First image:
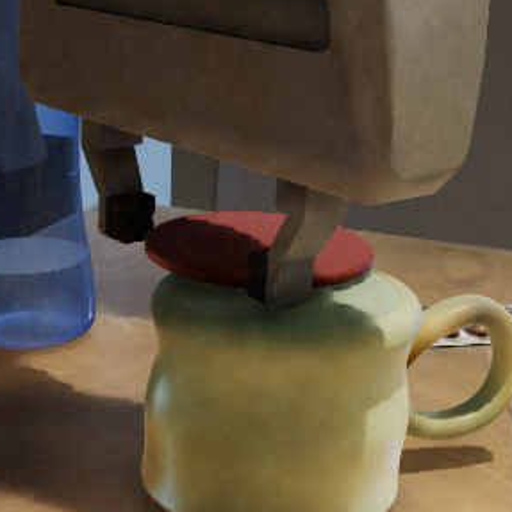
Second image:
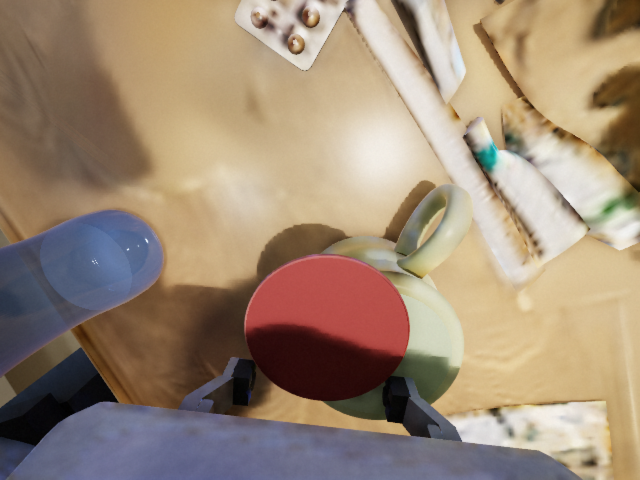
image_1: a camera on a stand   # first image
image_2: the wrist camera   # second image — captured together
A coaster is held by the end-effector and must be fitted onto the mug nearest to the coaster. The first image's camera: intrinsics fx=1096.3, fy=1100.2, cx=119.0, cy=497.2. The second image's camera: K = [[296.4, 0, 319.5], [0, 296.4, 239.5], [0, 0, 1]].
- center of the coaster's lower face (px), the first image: (257, 252)
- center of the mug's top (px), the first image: (285, 288)
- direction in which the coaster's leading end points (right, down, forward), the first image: [-0.02, 0.87, 0.50]
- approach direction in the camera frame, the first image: [-0.01, 0.87, 0.49]
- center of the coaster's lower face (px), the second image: (326, 330)
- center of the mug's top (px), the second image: (378, 356)
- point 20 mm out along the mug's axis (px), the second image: (384, 382)
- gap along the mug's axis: 3.3 mm
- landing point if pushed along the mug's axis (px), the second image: (326, 326)
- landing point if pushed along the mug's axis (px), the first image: (257, 260)

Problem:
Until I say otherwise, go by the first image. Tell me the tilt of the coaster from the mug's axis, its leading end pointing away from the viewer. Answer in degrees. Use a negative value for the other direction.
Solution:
1

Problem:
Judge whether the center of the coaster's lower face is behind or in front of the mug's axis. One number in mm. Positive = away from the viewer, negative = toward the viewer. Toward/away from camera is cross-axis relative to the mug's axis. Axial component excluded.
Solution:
33.3

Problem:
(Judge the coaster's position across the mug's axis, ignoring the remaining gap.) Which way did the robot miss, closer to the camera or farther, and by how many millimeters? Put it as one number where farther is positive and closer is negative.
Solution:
+33.3 mm

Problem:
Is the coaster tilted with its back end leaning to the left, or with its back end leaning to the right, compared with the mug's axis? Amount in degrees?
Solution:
1° right

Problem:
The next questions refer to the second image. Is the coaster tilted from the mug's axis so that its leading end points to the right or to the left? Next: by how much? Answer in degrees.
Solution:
1° left

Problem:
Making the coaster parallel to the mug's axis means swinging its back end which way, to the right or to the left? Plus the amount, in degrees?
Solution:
1° left
